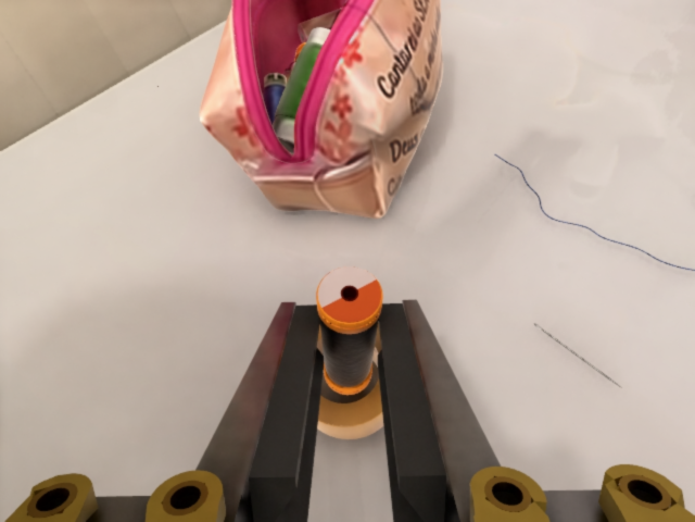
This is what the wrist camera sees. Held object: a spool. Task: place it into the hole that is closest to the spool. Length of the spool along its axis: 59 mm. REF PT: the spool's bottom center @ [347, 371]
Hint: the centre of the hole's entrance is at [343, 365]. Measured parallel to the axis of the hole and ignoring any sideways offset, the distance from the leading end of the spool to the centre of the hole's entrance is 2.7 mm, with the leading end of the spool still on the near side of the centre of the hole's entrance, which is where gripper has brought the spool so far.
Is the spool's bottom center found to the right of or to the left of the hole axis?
right
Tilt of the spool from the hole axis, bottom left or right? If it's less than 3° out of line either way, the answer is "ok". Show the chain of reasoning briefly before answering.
Bottom at [347, 371]
50 mm back along its center line: [349, 308]
If it were straight, that would be at [332, 311]
The difference has a component of 17.2 px right
At about 3.62 px/mm, that's 17.2 / 3.62 = 4.8 mm
Its tail end leans asin(4.8 / 50) = 6° that way, so its bottom points left
=> left
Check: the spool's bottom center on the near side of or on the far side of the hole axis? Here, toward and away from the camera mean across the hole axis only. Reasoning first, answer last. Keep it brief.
Bottom at [347, 371], hole at [343, 365]
Gap along the axis ≈ 2.7 mm
Pushed straight in, it lands at [348, 373]
Its miss has a component of 9.7 px to the near side
Scale that way ≈ 2.58 px/mm
Offset = 9.7 / 2.58 = 3.8 mm
=> near side
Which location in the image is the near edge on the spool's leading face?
[354, 394]
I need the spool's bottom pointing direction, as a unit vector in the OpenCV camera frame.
[-0.01, 0.55, 0.84]
